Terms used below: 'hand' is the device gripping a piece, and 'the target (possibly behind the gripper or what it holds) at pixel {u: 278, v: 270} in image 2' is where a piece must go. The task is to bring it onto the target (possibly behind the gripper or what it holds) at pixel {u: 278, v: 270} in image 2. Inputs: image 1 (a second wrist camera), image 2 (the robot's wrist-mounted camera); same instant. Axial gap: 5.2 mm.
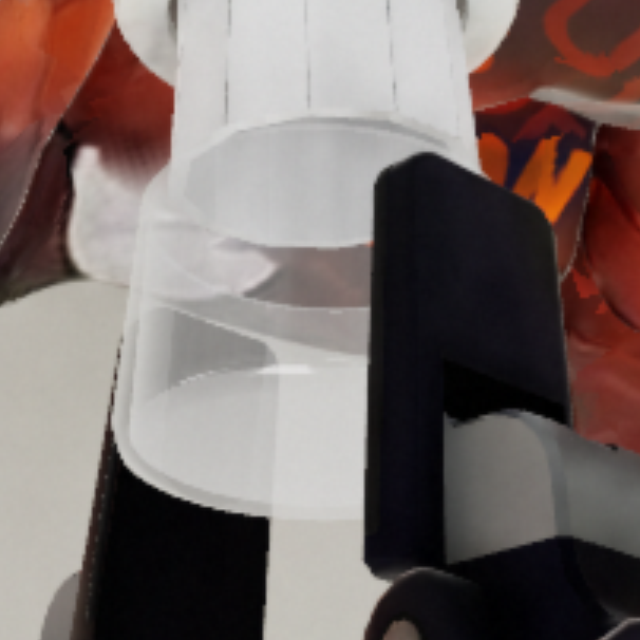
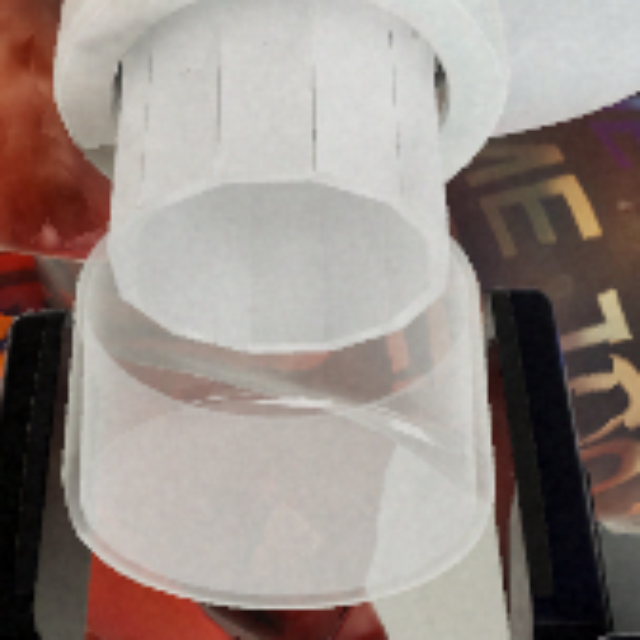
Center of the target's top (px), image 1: [324, 185]
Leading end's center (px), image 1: [325, 226]
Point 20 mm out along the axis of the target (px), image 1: [329, 350]
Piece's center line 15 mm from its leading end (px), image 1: [320, 349]
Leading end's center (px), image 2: [274, 310]
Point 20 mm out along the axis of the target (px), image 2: [278, 428]
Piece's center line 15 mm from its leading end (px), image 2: [276, 423]
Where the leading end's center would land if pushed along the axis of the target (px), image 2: [274, 272]
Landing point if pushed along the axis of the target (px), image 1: [324, 187]

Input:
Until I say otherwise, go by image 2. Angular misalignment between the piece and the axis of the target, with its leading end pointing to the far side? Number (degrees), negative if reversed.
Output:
6

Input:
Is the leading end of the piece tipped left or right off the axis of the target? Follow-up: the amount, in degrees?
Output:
Left, 1°

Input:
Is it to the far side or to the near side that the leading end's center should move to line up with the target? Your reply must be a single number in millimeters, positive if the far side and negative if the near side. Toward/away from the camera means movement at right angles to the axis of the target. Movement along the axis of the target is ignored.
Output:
-0.3

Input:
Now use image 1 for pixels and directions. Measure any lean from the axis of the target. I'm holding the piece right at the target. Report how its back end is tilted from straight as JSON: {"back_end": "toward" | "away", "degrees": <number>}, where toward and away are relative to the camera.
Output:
{"back_end": "toward", "degrees": 5}
